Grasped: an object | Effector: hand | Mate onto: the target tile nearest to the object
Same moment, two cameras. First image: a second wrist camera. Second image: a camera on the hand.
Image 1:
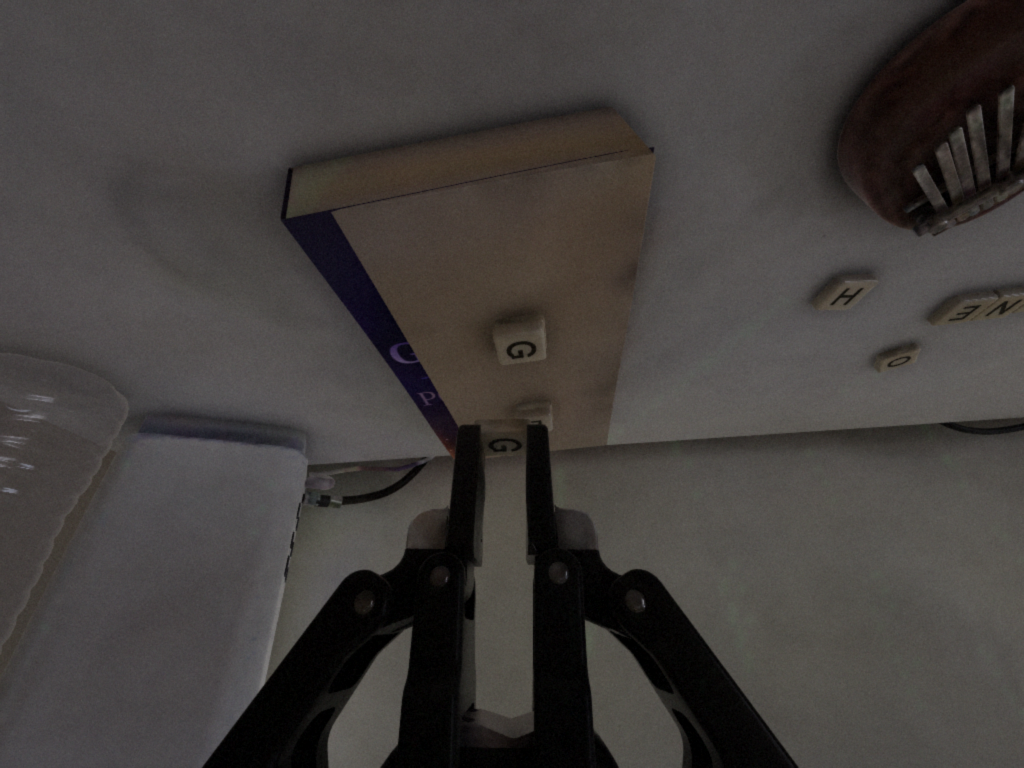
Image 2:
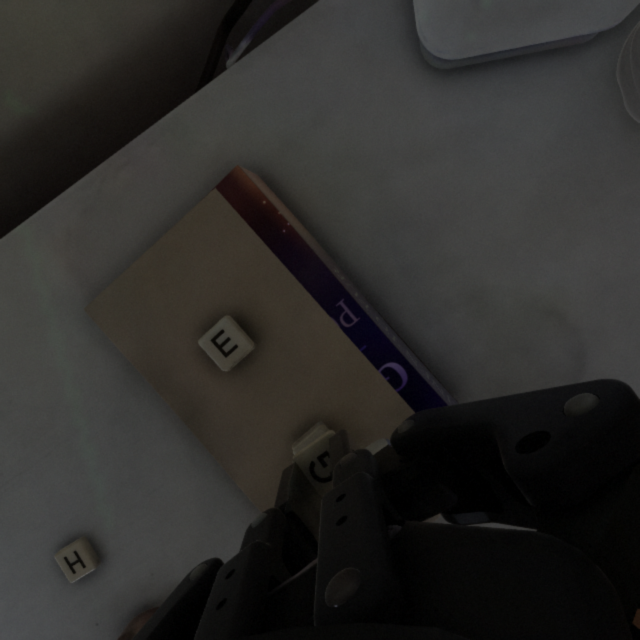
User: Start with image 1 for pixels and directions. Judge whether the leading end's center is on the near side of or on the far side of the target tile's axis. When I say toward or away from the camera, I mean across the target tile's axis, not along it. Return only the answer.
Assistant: far side

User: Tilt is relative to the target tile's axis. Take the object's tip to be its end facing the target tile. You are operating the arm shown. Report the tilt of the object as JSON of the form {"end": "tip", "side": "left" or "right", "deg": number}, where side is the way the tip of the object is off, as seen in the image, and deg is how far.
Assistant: {"end": "tip", "side": "right", "deg": 4}

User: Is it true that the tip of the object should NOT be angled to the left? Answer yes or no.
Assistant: no

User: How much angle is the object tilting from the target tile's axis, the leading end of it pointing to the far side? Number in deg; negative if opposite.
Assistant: 2

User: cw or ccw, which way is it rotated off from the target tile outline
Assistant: cw

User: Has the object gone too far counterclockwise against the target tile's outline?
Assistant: No

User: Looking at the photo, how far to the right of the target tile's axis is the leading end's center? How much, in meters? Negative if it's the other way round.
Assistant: -0.0088

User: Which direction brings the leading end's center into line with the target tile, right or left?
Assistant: right
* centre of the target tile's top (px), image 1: [520, 349]
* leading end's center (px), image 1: [503, 432]
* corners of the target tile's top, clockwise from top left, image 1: [492, 336], [544, 329], [547, 360], [500, 366]
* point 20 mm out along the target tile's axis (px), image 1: [525, 392]
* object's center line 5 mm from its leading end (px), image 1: [503, 445]
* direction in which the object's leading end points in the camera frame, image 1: [0.00, -0.82, 0.57]
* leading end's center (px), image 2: [326, 462]
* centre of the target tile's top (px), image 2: [320, 454]
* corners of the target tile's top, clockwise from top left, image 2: [290, 452], [322, 425], [350, 457], [318, 483]
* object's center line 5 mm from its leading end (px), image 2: [326, 467]
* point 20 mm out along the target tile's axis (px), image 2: [317, 471]
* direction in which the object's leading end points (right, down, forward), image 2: [0.00, -0.03, 1.00]
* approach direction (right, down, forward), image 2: [0.07, -0.04, 1.00]
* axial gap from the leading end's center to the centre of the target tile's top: 0.0328 m
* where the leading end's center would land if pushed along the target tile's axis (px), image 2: [329, 435]
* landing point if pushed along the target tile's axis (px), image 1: [499, 358]

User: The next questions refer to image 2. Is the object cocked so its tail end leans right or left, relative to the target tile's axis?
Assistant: right

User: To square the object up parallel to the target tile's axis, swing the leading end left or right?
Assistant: right
